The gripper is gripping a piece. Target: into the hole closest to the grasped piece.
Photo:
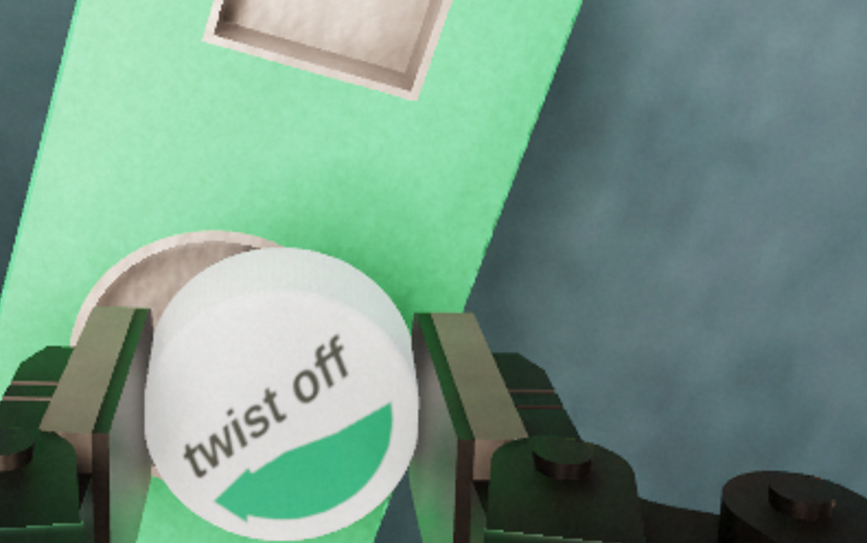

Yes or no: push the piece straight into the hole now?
No. Tilt the piece's tail end 3.8 degrees further from the camera, pivoting on its leading end. Shift the piece 8.3 mm to the left and 2.1 mm further from the camera. Then slide it straight in.
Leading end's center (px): [281, 372]
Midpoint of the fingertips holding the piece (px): [281, 408]
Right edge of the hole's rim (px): [350, 369]
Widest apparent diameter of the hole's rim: 270 px
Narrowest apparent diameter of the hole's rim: 237 px
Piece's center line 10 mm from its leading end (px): [281, 411]
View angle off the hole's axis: 30.2 degrees
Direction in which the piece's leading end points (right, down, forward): [0.01, -0.26, 0.97]
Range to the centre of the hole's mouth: 16.8 cm
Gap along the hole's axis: 4.9 mm
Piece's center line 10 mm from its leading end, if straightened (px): [282, 416]
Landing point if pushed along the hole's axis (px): [281, 352]
